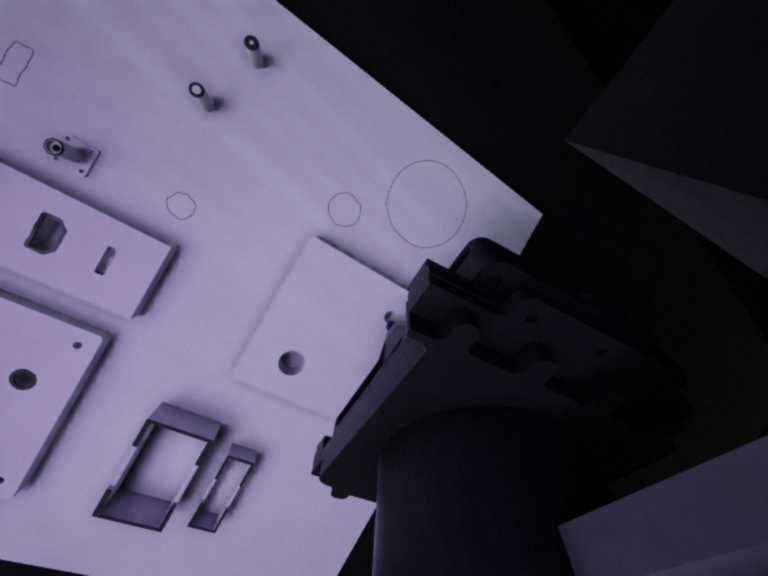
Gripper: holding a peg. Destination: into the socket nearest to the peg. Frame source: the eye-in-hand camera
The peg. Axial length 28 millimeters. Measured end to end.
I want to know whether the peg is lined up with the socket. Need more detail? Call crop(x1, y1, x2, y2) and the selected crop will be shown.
crop(340, 280, 440, 380)
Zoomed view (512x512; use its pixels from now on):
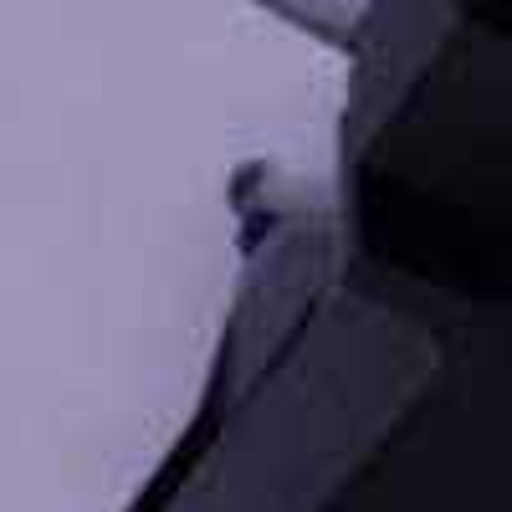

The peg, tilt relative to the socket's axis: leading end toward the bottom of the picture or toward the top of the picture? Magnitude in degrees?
Hard to tell from this view: somewhere between 43° up and 16° down. I'd look again from closer, or from another side.

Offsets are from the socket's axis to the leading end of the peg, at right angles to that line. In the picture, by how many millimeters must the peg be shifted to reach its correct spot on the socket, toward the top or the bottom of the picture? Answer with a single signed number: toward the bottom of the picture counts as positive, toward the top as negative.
-5.8 mm

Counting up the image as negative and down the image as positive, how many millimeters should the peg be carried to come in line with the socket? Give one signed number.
-5.8 mm

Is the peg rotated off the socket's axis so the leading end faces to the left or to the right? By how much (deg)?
Hard to tell from this view: probably between 13° left and 47° right. A closer look or another angle would help.
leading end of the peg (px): (263, 236)
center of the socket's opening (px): (259, 191)
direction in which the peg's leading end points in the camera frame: [-0.23, -0.21, 0.95]
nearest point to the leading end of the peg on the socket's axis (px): (263, 195)
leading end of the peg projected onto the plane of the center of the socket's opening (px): (259, 231)
